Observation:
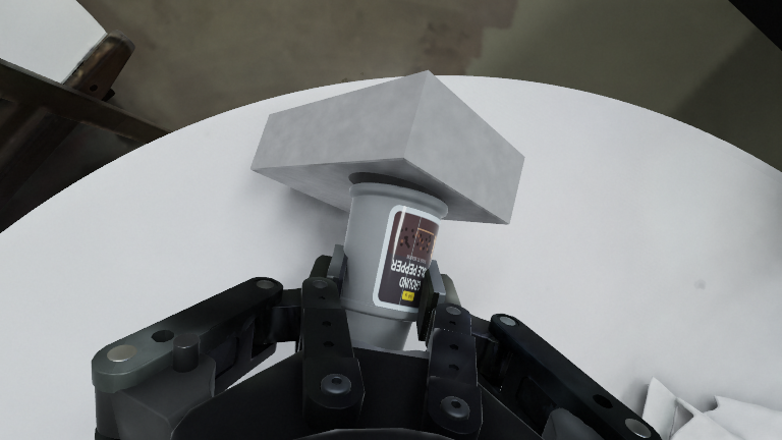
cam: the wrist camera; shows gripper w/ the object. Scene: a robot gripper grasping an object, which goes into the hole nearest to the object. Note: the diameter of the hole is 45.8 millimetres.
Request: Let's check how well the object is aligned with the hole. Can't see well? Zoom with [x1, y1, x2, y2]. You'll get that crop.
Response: [190, 80, 480, 370]
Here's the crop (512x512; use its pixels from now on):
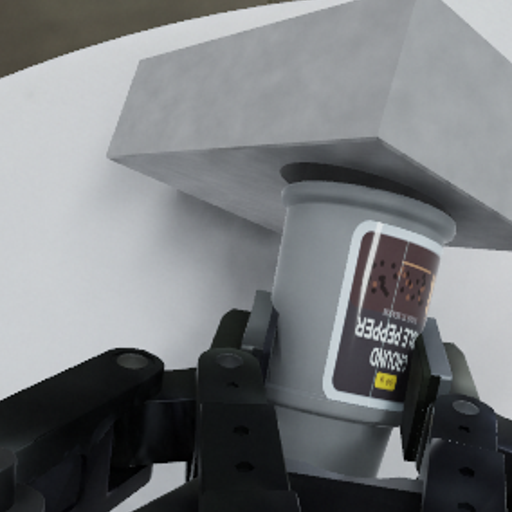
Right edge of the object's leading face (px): [455, 226]
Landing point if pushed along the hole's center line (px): [373, 194]
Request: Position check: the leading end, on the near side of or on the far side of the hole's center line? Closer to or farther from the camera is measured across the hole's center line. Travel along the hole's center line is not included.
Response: Near side
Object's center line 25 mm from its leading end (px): [348, 303]
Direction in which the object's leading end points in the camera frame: [0.22, -0.96, 0.15]
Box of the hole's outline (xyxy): [280, 162, 450, 225]
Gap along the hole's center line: 3.3 mm
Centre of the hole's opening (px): [364, 196]
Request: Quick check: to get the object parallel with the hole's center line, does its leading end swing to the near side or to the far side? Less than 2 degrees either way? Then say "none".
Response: none
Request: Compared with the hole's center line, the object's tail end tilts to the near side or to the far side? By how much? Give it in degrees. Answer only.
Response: 1 degree to the far side
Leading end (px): [369, 207]
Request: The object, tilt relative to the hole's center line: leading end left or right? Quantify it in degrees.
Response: 3 degrees left
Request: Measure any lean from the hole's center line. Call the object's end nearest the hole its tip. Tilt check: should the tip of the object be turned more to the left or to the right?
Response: right
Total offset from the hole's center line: 4.9 mm
